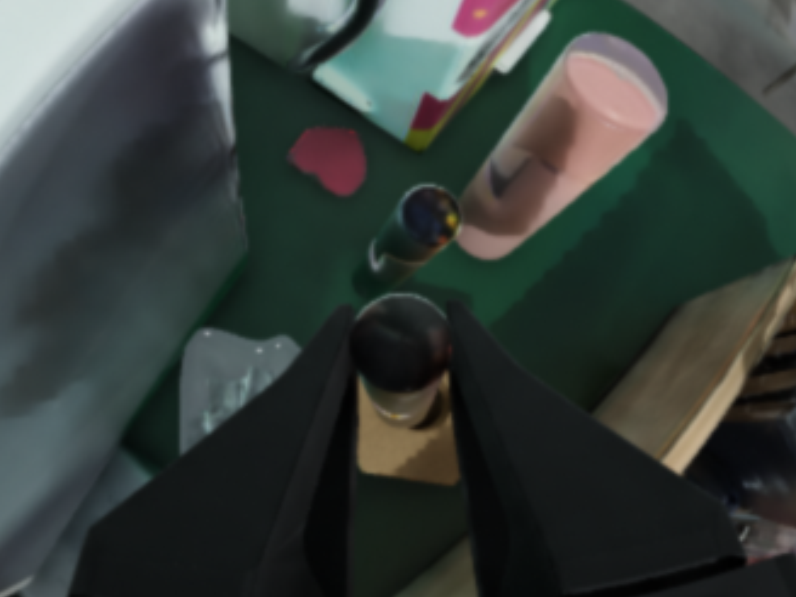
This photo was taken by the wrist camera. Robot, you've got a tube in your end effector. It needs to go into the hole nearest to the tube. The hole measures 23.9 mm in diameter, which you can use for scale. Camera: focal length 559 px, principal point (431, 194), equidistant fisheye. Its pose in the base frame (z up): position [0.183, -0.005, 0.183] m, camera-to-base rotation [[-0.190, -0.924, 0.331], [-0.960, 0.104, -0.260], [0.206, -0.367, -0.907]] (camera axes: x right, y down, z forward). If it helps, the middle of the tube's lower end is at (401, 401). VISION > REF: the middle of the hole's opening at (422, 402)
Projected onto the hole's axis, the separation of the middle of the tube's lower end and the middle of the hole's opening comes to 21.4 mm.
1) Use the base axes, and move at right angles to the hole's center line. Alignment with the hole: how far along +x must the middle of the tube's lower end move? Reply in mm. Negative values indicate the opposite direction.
-2.1
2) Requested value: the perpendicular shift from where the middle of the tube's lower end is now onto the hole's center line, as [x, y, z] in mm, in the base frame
[-2.1, -11.6, 0.0]
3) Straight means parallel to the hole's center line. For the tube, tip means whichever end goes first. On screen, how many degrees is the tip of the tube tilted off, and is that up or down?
6°, down
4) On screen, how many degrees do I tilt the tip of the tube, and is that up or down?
6°, up
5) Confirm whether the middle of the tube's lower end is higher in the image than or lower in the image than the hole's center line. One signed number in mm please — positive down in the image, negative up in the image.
0.2
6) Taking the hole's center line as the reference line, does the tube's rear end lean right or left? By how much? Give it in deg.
9° left
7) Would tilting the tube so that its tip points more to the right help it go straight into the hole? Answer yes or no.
no
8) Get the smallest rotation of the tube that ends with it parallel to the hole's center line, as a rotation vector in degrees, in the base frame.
[8, -8, 0]
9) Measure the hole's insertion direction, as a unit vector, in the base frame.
[0.00, 0.00, -1.00]
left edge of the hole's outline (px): (392, 401)
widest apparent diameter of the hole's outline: 60 px
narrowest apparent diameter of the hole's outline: 59 px
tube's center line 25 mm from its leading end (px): (401, 392)
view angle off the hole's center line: 11°
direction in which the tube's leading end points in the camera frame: [-0.05, 0.47, 0.88]
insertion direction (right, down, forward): [-0.21, 0.37, 0.91]
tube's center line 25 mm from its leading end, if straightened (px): (413, 400)
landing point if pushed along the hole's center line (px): (393, 402)
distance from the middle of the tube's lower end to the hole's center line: 11.8 mm
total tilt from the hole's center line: 11°
